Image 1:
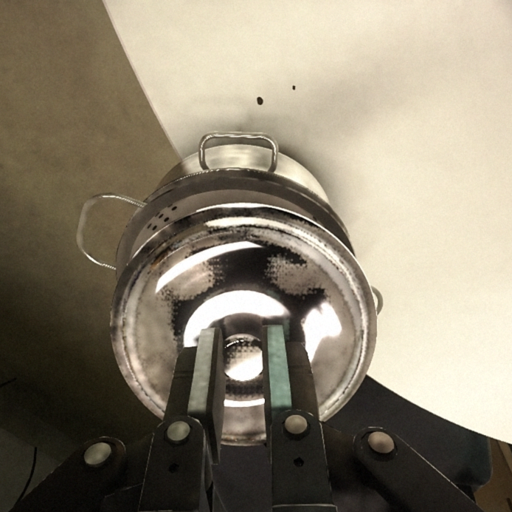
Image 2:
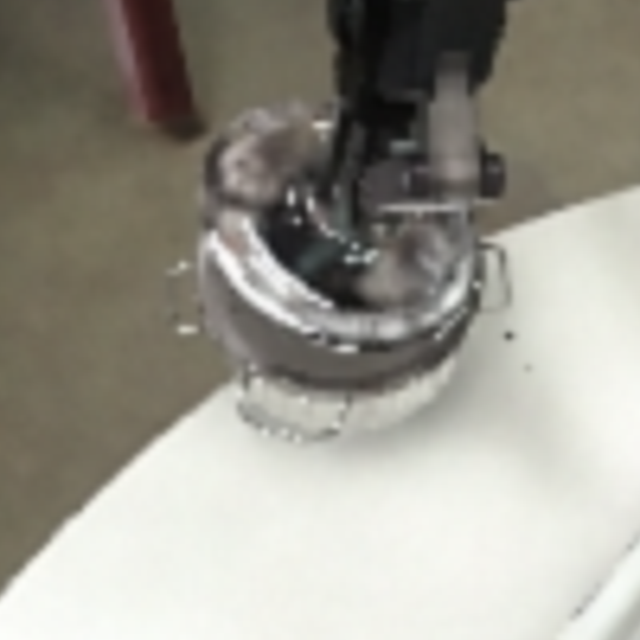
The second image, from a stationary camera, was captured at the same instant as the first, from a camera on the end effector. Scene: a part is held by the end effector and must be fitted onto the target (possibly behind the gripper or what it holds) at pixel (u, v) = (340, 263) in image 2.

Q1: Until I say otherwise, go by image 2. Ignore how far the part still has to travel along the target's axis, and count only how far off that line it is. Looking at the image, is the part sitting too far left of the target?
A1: No
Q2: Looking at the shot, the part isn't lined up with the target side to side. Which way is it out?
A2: Right
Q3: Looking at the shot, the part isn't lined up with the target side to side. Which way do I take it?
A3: Left
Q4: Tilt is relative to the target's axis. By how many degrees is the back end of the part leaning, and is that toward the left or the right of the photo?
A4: 21°, toward the right.
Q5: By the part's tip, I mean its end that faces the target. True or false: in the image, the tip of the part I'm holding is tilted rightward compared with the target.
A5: False
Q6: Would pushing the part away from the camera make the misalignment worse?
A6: No
